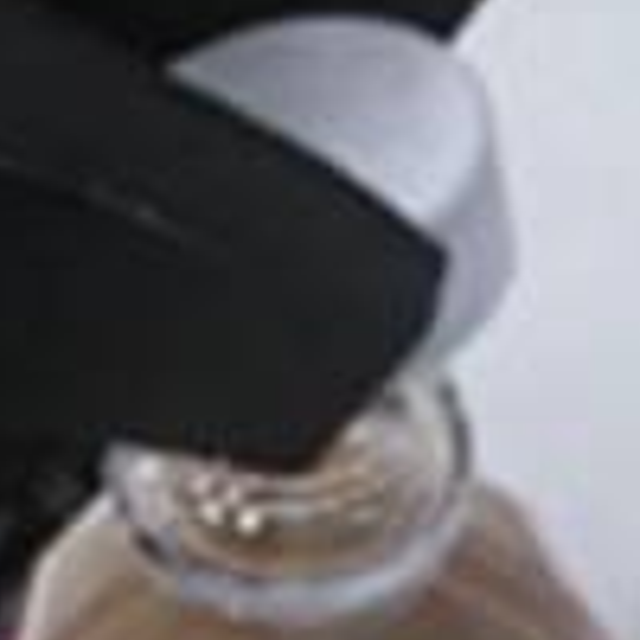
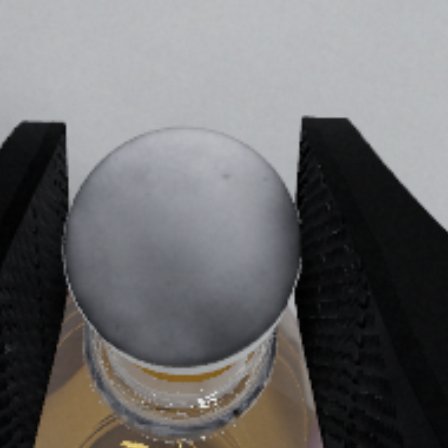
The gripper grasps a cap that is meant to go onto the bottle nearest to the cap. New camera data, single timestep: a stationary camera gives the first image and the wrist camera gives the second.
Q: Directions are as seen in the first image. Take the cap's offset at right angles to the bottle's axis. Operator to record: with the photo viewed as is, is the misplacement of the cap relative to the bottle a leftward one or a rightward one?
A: Rightward
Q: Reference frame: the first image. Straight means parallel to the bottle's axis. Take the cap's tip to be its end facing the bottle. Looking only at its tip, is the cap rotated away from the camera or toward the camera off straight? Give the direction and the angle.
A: Toward the camera, 6.5°
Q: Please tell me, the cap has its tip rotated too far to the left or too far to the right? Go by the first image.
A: Too far to the right.
